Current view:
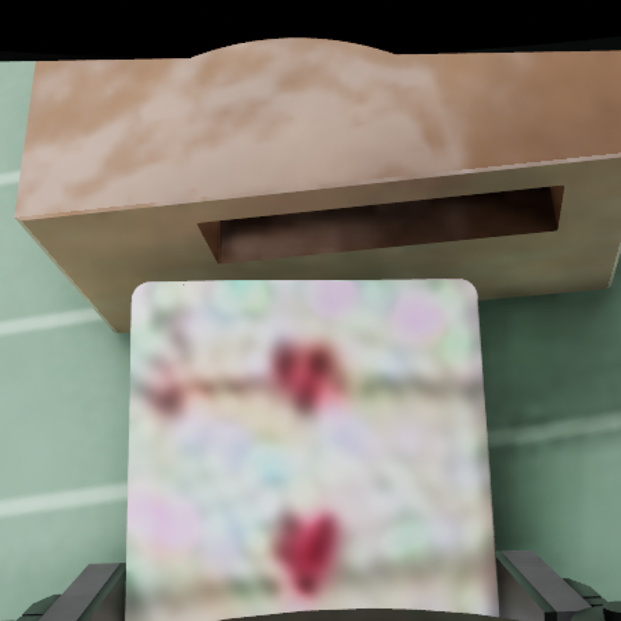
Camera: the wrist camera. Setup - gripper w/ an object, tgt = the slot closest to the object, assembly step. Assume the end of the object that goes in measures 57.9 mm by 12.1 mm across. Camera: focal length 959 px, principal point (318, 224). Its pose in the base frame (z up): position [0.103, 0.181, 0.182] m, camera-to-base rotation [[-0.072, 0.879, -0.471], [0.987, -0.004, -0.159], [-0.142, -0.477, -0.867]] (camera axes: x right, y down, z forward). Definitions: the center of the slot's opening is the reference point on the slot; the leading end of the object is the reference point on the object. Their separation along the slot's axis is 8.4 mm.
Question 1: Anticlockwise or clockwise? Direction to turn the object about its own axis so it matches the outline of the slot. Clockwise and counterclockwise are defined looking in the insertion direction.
Anticlockwise
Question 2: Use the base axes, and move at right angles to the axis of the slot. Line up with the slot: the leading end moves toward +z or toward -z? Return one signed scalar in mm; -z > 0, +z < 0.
-2.6
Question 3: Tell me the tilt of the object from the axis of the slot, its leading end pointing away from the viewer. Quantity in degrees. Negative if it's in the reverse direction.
-15
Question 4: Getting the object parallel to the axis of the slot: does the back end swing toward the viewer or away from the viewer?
Toward
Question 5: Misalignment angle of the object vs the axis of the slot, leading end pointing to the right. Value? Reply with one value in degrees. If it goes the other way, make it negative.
1
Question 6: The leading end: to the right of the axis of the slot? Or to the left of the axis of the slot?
Left
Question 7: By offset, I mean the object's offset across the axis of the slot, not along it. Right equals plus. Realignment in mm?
13.9 mm
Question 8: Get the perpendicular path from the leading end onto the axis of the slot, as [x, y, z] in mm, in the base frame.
[-1.6, 14.2, 2.6]
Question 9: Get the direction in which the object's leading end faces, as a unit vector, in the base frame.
[-0.97, -0.06, 0.25]
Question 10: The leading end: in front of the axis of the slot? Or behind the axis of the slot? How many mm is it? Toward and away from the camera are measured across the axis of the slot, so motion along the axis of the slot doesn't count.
Behind, 4.0 mm
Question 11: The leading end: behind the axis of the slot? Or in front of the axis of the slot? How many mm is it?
Behind, 4.0 mm
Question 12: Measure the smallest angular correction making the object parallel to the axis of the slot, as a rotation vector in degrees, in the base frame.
[2, -15, 3]
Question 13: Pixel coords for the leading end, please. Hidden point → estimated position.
(303, 284)
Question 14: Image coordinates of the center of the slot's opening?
(380, 227)
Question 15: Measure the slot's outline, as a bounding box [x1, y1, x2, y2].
[196, 185, 564, 264]
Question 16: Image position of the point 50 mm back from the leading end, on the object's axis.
(310, 591)
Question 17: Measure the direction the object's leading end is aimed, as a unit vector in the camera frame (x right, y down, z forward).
[-0.03, -0.97, 0.24]
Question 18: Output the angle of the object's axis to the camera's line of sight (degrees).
79°
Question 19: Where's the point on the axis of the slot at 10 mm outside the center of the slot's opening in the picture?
(384, 278)
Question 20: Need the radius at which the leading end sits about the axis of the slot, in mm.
14.5 mm
